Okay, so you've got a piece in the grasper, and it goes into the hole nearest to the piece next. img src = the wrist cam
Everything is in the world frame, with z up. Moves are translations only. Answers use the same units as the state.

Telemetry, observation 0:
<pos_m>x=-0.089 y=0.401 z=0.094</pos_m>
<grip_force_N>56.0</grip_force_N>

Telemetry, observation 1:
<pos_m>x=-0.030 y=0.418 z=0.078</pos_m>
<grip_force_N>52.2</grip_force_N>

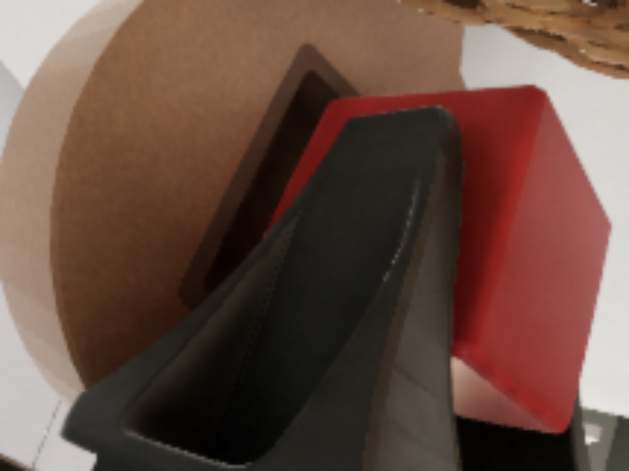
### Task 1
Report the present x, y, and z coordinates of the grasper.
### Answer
x=-0.030 y=0.418 z=0.078
